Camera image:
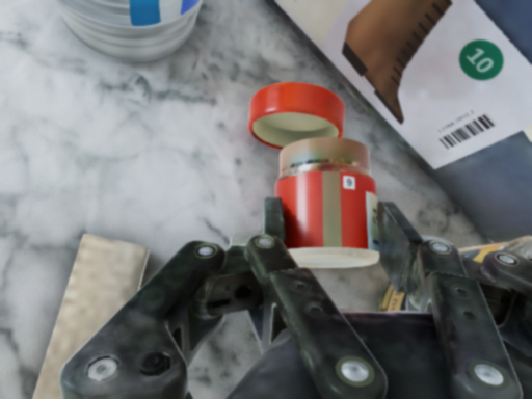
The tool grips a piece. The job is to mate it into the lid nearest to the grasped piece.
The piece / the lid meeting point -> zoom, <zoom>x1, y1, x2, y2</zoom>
<zoom>210, 90, 440, 320</zoom>
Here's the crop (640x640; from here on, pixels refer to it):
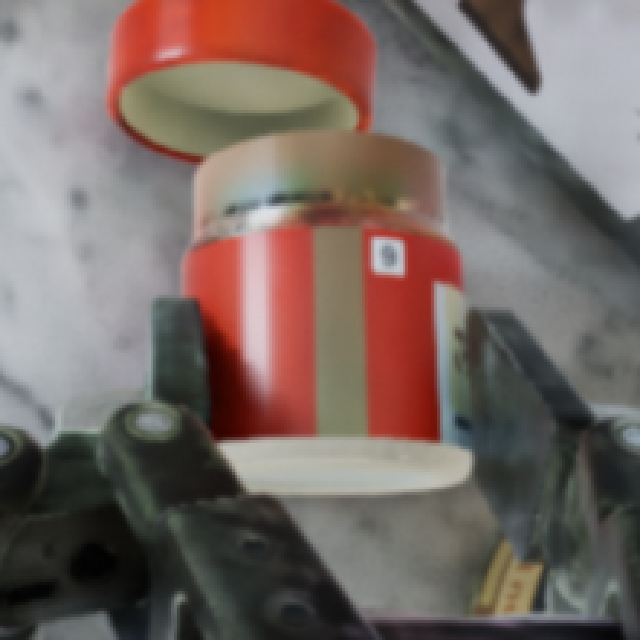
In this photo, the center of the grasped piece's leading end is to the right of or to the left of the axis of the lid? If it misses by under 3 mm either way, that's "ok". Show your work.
Leading end at (317, 179), lid at (237, 120)
Gap along the axis ≈ 8.3 mm
Pushed straight in, it lands at (320, 132)
Its miss has a component of 83.9 px to the right
Scale that way ≈ 6.11 px/mm
Offset = 83.9 / 6.11 = 13.7 mm
Final answer: right
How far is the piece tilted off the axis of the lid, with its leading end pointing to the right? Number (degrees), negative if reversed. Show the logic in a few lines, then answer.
Leading end at (317, 179)
30 mm back along its center line: (321, 359)
If it were straight, that would be at (306, 358)
The difference has a component of 14.4 px to the right
At about 6.45 px/mm, that's 14.4 / 6.45 = 2.2 mm
Its rear end leans asin(2.2 / 30) = 4° that way, so its leading end points to the left
Final answer: -4
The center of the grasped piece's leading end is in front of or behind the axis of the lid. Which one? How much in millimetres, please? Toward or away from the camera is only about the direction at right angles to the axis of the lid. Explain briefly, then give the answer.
Leading end at (317, 179), lid at (237, 120)
Gap along the axis ≈ 8.3 mm
Pushed straight in, it lands at (320, 132)
Its miss has a component of 7.7 px away from the viewer
Scale that way ≈ 2.55 px/mm
Offset = 7.7 / 2.55 = 3.0 mm
Final answer: behind, 3.0 mm
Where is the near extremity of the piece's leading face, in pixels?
(326, 129)
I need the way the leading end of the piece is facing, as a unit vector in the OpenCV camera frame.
[0.02, -0.97, 0.25]
